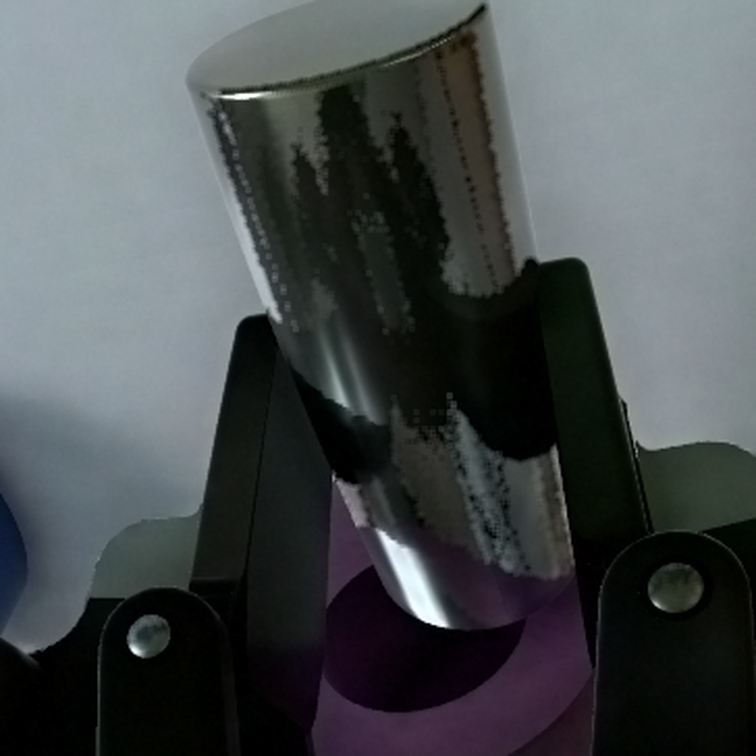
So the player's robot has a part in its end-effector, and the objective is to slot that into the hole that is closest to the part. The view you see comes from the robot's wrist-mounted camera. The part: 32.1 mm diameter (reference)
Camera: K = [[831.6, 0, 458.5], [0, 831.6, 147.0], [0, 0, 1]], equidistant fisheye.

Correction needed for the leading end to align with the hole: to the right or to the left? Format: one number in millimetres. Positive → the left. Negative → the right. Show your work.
Leading end at [481, 545], hole at [418, 621]
Gap along the axis ≈ 7.5 mm
Pushed straight in, it lands at [494, 575]
Its miss has a component of 88.3 px to the right
Scale that way ≈ 6.4 px/mm
Offset = 88.3 / 6.4 = 13.8 mm
Answer: 13.8
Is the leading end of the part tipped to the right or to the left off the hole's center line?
Left
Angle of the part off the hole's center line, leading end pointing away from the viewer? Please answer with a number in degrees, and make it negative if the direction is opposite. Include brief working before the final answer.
If it were straight, the part would be seen about 46° from end-on
It's seen about 39° from end-on
Its back end leans 46 - 39 = 7° toward the viewer, so its leading end points away from the viewer
Answer: 7
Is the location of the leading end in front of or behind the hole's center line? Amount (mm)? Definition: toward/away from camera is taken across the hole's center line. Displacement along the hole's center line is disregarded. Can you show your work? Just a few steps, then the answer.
Leading end at [481, 545], hole at [418, 621]
Gap along the axis ≈ 7.5 mm
Pushed straight in, it lands at [494, 575]
Its miss has a component of 12.0 px away from the viewer
Scale that way ≈ 4.54 px/mm
Offset = 12.0 / 4.54 = 2.6 mm
Answer: Behind, 2.6 mm
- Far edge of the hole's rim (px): [391, 554]
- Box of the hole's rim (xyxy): [315, 543, 527, 712]
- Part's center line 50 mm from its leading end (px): [403, 283]
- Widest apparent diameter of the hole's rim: 220 px
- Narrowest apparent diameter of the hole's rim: 157 px
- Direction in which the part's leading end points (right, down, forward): [0.20, 0.89, 0.41]
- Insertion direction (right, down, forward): [0.29, 0.91, 0.31]
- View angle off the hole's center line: 43 deg
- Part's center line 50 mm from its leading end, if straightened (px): [369, 269]
